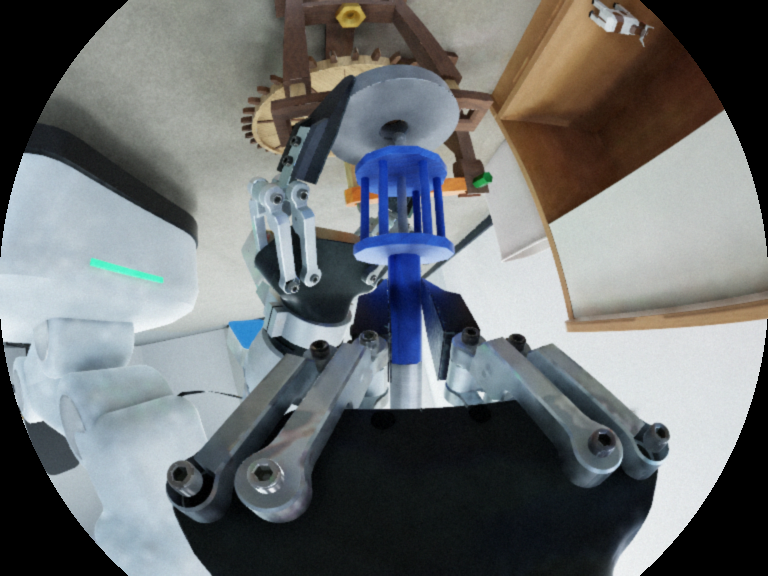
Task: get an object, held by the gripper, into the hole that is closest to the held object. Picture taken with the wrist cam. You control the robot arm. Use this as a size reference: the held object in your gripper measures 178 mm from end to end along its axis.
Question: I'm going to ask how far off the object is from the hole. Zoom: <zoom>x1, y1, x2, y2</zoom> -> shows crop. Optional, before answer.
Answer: <zoom>340, 100, 440, 200</zoom>
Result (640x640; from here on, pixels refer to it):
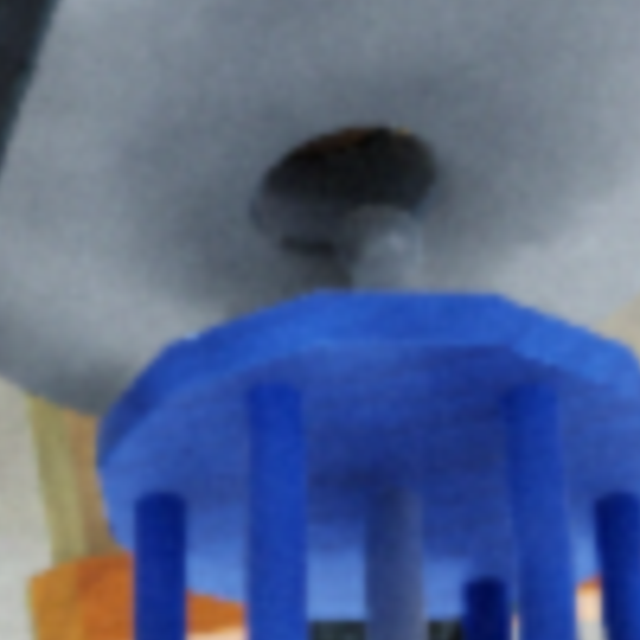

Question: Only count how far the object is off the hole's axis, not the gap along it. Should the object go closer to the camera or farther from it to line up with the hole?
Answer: Closer

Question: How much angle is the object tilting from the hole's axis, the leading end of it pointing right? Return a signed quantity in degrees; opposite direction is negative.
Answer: +12
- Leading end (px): (377,213)
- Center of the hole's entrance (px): (351,192)
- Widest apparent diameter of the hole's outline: 189 px
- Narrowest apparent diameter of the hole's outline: 114 px
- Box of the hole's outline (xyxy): [258, 130, 443, 250]
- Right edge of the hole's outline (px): (442,166)
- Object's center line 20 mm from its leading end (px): (386,385)
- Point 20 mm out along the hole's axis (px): (406,357)
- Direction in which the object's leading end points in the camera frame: [-0.01, -1.00, 0.09]
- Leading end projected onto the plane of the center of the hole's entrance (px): (374,205)
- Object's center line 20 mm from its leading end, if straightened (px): (433,378)
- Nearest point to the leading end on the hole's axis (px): (353,200)
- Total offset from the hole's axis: 3.3 mm
